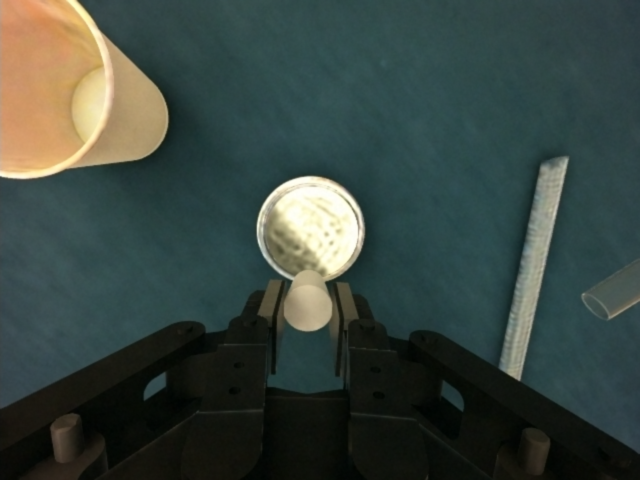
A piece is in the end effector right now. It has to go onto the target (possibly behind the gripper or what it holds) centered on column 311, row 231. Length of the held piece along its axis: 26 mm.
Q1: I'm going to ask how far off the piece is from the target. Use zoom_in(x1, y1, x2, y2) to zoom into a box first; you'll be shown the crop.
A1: zoom_in(140, 40, 450, 350)
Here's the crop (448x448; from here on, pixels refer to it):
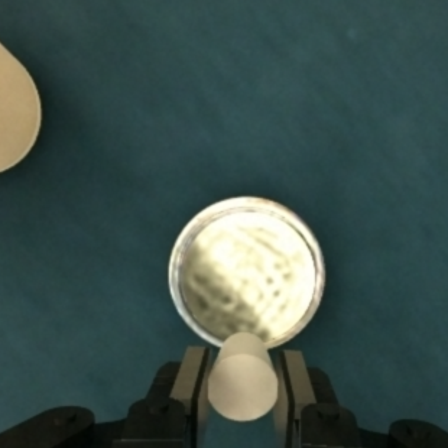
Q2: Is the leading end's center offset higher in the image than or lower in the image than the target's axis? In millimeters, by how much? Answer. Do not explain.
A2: lower, 21.0 mm
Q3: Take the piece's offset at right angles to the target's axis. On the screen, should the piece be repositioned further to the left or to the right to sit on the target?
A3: It should be repositioned further to the right.
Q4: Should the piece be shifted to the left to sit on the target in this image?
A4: No
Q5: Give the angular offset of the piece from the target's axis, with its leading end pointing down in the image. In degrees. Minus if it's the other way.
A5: -7
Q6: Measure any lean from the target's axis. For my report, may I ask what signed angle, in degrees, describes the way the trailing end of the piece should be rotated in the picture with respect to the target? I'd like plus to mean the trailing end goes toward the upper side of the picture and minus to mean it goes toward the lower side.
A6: +7°
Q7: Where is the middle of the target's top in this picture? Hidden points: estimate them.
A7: (247, 276)
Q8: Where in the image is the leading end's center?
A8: (243, 352)
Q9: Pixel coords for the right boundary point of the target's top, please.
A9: (317, 276)
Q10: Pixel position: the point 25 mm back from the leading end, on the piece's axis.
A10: (242, 387)
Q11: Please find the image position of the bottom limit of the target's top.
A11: (247, 345)
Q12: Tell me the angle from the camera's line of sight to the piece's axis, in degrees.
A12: 23°
